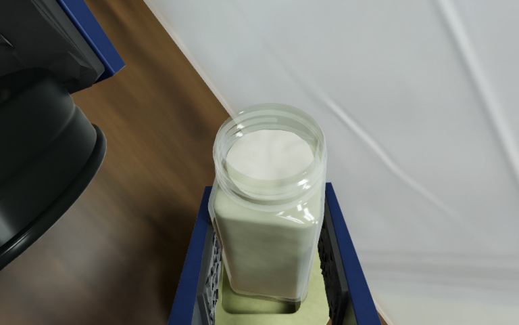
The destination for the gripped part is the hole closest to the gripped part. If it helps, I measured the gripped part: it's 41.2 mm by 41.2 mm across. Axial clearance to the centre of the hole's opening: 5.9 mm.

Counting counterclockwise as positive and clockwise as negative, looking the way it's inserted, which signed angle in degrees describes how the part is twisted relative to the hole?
-11°
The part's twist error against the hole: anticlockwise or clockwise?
The twist error is clockwise.
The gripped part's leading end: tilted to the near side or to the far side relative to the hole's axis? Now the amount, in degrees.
Far side, 4 degrees
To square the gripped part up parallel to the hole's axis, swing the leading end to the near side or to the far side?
Near side
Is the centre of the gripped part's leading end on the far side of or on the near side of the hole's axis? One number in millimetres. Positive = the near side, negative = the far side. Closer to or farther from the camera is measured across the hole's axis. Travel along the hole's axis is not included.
-6
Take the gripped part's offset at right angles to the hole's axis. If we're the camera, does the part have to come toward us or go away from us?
toward us
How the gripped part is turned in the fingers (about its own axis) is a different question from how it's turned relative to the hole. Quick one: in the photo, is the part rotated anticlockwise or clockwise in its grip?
It's rotated clockwise in its grip.
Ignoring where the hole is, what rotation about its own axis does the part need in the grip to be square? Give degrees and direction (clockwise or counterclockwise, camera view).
10° counterclockwise
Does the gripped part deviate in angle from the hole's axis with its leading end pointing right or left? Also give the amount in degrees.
Right, 6 degrees
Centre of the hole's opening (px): [260, 274]
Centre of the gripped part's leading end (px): [271, 262]
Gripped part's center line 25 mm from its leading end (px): [271, 242]
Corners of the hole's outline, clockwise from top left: [223, 239], [294, 240], [302, 314], [220, 314]
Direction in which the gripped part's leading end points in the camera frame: [0.03, 0.63, 0.78]
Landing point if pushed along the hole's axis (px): [270, 266]
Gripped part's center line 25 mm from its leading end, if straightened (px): [277, 239]
